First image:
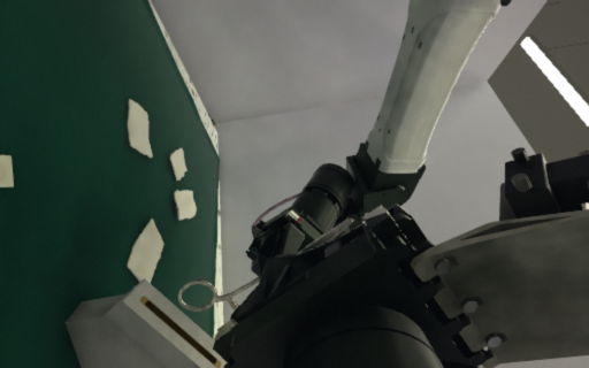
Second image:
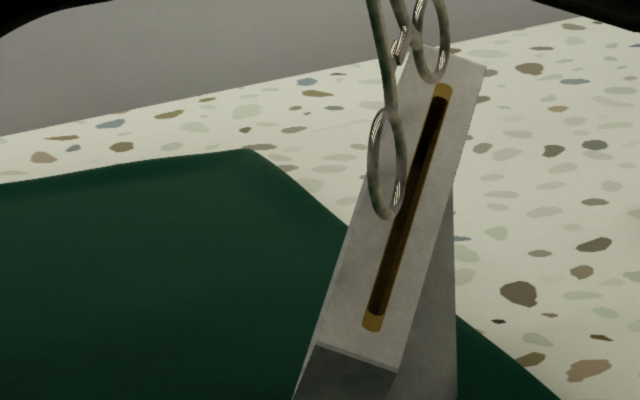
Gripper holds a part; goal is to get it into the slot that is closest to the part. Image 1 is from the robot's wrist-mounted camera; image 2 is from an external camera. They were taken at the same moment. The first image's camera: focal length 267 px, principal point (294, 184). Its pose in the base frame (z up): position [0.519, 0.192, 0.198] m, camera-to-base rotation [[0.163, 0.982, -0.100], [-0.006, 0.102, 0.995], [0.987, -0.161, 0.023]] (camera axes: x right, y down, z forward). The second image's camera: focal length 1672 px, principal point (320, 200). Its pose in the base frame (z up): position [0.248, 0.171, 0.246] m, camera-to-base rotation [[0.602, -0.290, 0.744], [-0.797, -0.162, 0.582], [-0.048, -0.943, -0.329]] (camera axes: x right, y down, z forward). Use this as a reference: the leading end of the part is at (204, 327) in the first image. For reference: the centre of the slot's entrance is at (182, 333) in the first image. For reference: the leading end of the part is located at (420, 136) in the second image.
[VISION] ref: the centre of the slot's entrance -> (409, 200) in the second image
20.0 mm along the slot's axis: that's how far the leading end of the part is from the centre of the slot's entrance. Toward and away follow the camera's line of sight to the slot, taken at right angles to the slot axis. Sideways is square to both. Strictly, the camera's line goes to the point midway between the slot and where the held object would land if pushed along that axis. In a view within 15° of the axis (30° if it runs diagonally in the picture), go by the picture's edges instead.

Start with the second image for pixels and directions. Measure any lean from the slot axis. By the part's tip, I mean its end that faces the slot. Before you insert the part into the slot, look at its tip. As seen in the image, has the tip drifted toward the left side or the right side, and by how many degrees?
The right side, 27 degrees

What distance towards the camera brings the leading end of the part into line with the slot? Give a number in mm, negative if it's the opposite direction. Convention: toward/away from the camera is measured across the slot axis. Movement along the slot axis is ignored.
+6

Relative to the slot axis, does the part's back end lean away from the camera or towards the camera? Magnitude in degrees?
3° away

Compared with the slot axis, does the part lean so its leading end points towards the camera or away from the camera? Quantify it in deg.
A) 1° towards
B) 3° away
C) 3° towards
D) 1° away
C

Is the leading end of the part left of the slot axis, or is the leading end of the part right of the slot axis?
left

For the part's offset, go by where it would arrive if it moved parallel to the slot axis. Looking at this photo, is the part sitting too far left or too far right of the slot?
It's sitting too far left.
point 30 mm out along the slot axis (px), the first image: (202, 323)
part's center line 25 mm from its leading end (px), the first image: (229, 309)
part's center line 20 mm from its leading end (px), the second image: (405, 80)
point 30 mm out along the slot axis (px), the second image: (436, 139)
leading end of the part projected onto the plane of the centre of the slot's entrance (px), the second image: (403, 177)
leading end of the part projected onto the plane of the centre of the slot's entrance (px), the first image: (191, 334)

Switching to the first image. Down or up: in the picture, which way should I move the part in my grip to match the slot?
up

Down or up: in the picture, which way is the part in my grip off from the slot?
down
